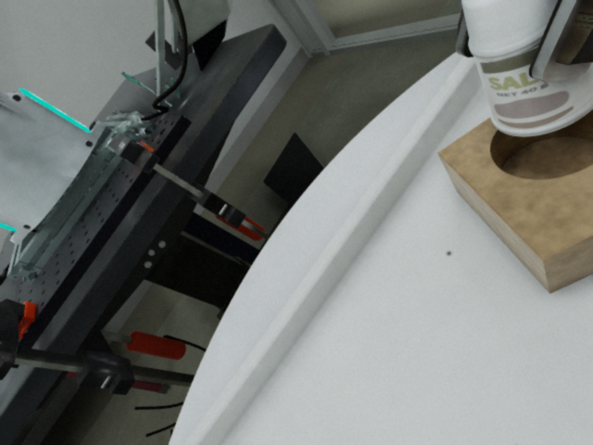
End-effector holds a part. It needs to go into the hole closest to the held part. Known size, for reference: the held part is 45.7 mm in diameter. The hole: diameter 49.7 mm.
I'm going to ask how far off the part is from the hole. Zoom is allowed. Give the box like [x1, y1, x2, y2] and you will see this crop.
[303, 0, 593, 290]
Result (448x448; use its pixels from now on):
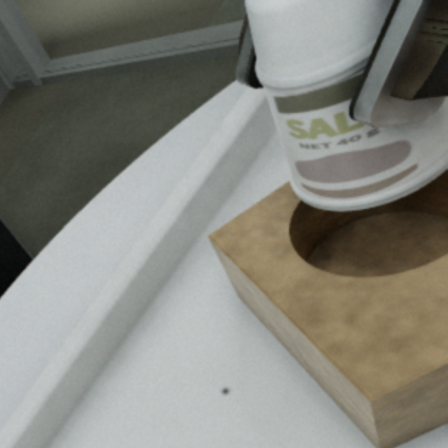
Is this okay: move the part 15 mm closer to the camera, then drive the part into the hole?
No. Tilt the part's rear end 6° right, pivoting on its bottom. Then make that move, and guide it straight in.
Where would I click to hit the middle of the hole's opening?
(377, 213)
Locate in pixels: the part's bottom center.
(371, 152)
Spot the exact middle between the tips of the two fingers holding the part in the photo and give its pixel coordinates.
(320, 101)
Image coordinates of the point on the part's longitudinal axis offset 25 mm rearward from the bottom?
(352, 93)
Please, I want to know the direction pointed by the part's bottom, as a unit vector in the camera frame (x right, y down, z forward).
[0.68, 0.45, 0.58]
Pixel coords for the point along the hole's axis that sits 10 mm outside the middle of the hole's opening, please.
(375, 192)
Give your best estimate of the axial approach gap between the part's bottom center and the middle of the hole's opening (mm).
13
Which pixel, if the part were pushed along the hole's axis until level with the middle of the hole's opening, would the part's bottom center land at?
(375, 179)
